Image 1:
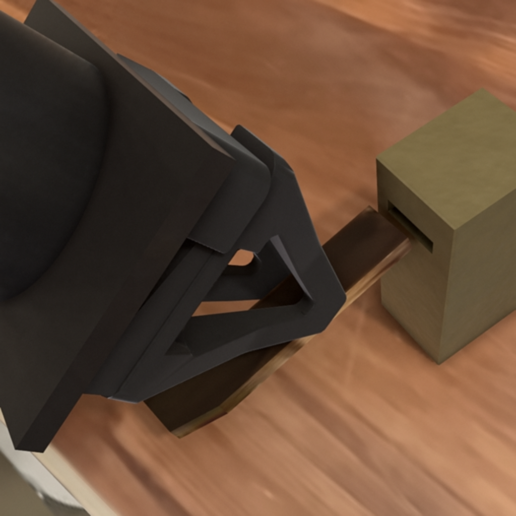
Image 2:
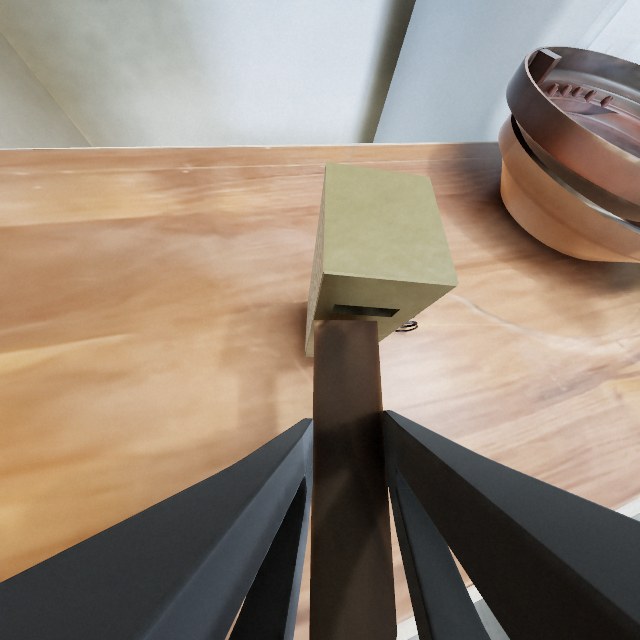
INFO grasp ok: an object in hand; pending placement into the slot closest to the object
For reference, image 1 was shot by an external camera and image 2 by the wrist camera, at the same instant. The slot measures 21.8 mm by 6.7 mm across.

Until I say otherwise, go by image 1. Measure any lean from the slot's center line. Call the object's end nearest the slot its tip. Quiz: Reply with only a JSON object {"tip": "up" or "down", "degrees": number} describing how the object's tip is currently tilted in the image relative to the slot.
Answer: {"tip": "up", "degrees": 7}

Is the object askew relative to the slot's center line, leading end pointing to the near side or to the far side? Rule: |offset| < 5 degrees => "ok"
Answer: Near side

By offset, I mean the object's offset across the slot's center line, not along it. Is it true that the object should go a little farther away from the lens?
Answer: No

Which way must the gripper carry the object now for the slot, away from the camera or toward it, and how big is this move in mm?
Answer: Toward the camera, 6.0 mm.

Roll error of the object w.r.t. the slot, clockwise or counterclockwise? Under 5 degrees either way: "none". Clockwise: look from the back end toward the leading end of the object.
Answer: Counterclockwise

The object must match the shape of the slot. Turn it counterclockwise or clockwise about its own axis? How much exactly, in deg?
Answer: Clockwise, 12 degrees

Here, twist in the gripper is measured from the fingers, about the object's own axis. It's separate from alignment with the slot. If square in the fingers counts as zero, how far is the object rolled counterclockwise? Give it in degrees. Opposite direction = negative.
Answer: -1
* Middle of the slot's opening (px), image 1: (409, 226)
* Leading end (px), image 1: (391, 225)
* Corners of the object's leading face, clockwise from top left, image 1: (369, 204), (409, 236), (414, 246), (374, 215)
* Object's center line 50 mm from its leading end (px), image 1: (275, 326)
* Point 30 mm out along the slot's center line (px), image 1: (333, 277)
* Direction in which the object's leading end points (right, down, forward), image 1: [0.76, -0.65, 0.04]
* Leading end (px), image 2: (345, 321)
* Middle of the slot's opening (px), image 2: (364, 311)
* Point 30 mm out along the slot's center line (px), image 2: (370, 408)
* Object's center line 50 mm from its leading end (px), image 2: (348, 487)
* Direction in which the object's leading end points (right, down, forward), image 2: [0.01, -0.98, 0.20]
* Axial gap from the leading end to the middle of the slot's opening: 2.7 mm
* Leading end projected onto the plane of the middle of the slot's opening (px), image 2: (344, 314)
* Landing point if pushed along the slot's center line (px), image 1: (397, 221)

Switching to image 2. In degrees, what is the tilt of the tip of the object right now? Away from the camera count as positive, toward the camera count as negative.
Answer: -11°
